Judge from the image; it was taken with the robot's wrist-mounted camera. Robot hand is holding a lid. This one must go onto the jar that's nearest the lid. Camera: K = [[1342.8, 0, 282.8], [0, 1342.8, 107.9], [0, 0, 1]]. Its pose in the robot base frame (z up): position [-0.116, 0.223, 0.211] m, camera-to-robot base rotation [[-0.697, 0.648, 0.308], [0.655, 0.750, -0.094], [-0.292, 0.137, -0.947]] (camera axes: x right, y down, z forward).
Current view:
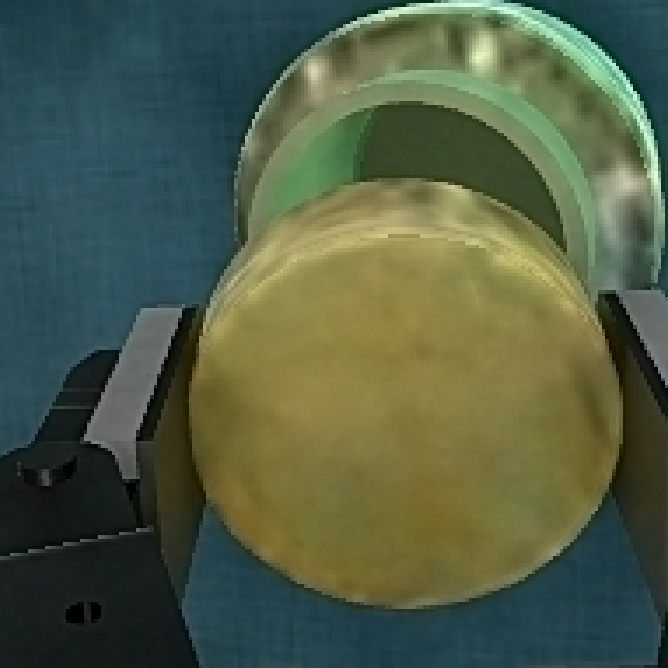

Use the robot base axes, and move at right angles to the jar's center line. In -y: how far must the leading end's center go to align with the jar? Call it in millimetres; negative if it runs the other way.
+8.5
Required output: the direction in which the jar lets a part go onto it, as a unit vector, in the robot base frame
[0.00, 0.00, -1.00]
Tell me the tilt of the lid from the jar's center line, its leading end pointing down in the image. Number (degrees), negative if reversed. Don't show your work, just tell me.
-11
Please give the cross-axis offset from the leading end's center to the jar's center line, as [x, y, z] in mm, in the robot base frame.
[-7.8, -8.5, 0.0]
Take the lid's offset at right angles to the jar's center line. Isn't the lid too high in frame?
No
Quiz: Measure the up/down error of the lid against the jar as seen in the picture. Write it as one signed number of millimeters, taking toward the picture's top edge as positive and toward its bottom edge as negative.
-11.5 mm
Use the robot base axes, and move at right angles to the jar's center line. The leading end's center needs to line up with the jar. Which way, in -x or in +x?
-x
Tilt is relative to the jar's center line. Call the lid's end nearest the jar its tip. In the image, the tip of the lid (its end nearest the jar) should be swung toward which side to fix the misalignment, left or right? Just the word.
right
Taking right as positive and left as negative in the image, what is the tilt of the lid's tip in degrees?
-13°
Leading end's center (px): [399, 362]
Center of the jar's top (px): [411, 252]
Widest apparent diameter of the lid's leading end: 400 px
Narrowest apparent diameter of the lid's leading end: 351 px
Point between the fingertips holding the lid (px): [401, 391]
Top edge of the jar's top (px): [414, 80]
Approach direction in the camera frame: [0.29, -0.14, 0.95]
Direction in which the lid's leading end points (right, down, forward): [0.06, -0.33, 0.94]
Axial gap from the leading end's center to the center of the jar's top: 7.2 mm
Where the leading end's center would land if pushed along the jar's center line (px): [411, 344]
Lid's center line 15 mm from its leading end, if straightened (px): [370, 406]
